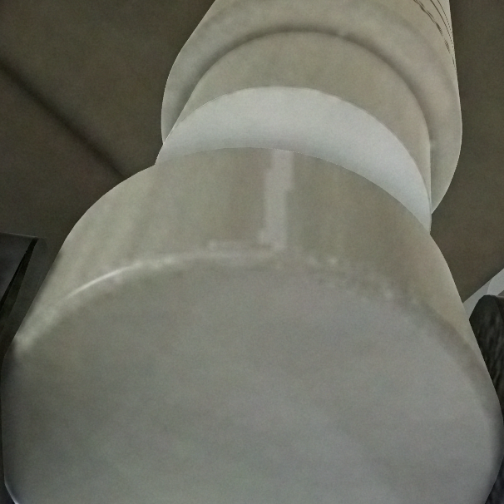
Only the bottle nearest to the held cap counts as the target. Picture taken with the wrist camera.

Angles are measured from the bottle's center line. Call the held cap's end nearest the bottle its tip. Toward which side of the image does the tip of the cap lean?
Left
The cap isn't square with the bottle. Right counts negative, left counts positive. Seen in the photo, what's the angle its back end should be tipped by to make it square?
7°
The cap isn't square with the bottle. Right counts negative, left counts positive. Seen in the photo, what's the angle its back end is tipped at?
-7°
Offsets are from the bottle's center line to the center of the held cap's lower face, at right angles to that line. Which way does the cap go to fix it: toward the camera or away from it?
Away from the camera, 3 mm.
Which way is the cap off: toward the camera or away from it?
Toward the camera, 3 mm.
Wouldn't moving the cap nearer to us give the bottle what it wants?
No
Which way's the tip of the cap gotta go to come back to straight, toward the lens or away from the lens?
Toward
